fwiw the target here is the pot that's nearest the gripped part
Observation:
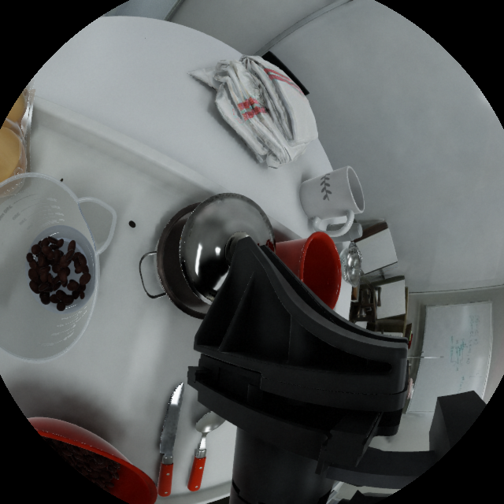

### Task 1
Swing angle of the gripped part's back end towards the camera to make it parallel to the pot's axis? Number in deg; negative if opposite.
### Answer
-1.3
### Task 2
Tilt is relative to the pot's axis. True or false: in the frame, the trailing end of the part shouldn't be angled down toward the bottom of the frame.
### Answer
True
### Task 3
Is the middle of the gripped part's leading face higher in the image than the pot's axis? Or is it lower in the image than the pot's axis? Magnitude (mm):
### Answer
Higher, 5.0 mm
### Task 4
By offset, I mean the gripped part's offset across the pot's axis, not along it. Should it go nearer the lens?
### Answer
Yes
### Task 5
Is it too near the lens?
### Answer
No
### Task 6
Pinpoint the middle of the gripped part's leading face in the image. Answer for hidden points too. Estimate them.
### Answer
[235, 251]
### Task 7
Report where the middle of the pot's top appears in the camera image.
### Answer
[215, 260]
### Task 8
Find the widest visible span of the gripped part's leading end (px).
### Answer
116 px
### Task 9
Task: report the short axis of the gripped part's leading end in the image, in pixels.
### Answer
96 px
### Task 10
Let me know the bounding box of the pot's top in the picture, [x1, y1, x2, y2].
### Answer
[156, 201, 260, 320]
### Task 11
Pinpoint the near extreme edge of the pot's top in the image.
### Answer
[156, 268]
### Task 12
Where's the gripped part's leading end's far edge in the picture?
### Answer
[275, 246]
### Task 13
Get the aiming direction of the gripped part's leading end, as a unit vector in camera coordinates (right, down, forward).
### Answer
[-0.65, -0.03, 0.76]
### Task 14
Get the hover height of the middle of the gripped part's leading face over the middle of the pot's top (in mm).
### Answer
14.9 mm
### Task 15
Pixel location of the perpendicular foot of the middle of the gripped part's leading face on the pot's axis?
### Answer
[225, 259]
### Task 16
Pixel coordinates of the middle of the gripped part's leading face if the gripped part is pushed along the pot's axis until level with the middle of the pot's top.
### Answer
[225, 252]
